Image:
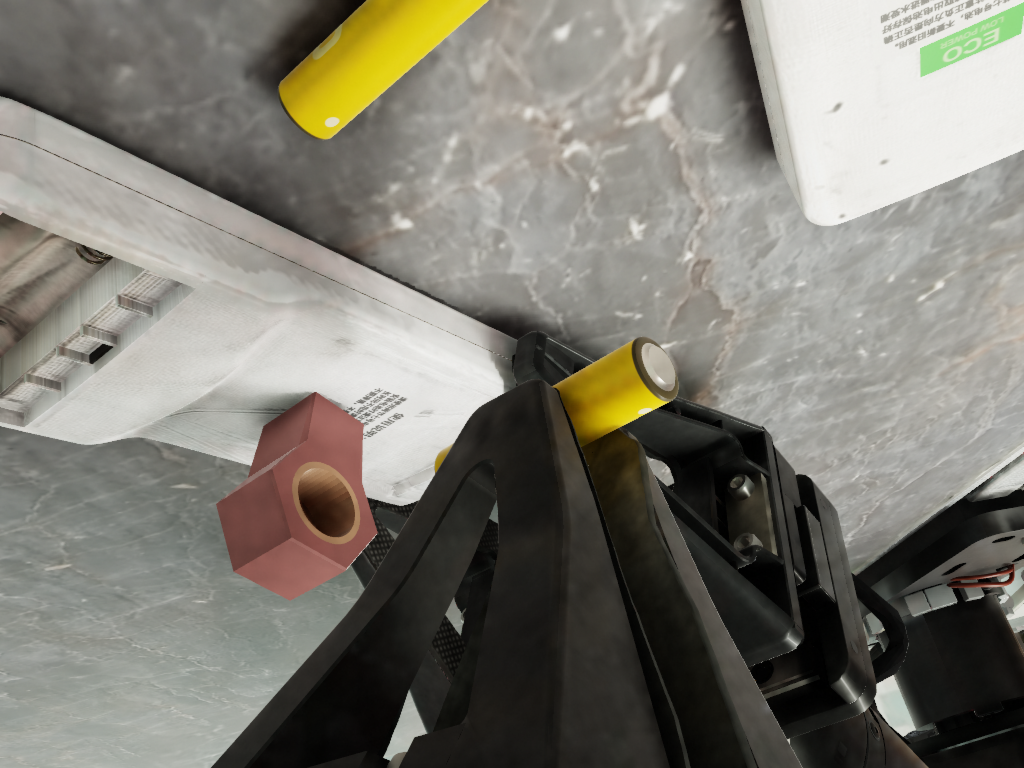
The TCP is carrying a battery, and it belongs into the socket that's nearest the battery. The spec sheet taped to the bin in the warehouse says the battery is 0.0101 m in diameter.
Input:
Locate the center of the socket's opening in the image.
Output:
[327, 502]
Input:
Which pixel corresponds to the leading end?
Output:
[451, 479]
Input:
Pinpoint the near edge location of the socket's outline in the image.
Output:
[304, 514]
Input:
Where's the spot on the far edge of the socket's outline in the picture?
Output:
[348, 491]
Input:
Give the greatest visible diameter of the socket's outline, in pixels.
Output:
75
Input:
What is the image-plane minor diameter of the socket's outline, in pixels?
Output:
49
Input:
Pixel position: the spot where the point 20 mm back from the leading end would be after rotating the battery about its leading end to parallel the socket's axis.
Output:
[546, 426]
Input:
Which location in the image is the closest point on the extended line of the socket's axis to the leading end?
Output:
[430, 440]
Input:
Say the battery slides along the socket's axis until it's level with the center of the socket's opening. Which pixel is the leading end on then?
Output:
[346, 538]
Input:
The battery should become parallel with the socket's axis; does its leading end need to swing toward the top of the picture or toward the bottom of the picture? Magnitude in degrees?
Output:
0.4° down
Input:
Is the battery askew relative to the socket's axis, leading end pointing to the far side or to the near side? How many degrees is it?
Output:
6.9° to the far side
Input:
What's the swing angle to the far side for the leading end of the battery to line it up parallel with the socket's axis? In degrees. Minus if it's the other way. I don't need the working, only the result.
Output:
-6.9
